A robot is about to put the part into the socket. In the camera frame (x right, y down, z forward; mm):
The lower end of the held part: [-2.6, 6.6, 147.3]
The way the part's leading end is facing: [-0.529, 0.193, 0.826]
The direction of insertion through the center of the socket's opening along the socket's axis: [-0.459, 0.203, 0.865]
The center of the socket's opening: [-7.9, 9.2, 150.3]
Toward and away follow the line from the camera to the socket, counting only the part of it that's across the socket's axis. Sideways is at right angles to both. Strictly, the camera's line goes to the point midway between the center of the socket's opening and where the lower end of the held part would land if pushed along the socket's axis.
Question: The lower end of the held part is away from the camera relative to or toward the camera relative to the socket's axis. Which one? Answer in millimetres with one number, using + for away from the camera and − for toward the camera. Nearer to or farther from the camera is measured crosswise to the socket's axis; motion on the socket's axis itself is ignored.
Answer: 3.5
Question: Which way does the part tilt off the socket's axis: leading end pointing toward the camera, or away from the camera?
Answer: Toward
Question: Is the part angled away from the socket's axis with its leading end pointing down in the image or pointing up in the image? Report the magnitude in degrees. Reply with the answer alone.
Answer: Up, 2°
